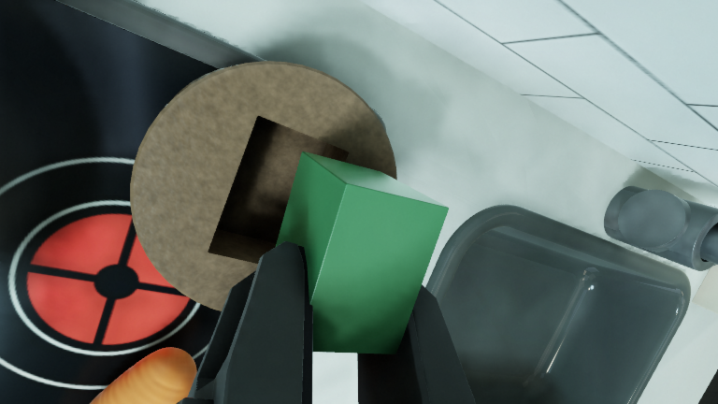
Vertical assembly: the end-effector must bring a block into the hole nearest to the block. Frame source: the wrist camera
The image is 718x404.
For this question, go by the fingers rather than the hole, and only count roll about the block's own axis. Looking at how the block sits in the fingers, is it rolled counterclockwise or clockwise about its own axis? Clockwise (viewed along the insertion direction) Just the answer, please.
Counterclockwise
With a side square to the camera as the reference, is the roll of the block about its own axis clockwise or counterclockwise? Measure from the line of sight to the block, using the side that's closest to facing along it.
Counterclockwise
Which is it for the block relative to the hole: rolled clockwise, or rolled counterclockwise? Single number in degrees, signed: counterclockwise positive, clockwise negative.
+6
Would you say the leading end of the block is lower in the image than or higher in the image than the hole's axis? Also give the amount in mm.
7.8 mm lower
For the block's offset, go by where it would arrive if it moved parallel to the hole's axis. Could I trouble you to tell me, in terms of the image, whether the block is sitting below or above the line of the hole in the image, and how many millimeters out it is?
Below, 7.8 mm
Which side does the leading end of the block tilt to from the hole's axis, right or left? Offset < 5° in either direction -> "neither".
neither
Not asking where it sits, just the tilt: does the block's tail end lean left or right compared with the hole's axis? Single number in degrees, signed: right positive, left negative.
0
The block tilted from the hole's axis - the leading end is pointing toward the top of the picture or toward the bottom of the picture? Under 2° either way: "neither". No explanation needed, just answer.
neither
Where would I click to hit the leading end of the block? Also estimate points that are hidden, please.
[325, 222]
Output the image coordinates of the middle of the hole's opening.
[280, 200]
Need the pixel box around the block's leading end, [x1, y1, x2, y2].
[267, 150, 381, 283]
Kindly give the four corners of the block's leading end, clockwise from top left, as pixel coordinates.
[301, 150], [381, 171], [345, 283], [267, 274]
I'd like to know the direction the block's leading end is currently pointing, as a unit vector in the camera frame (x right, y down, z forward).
[-0.37, -0.29, 0.88]
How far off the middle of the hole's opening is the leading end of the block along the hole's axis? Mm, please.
2.0 mm
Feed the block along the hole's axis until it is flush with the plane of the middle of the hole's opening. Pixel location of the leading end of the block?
[323, 220]
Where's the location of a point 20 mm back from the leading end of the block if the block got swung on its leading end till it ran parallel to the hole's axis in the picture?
[348, 248]
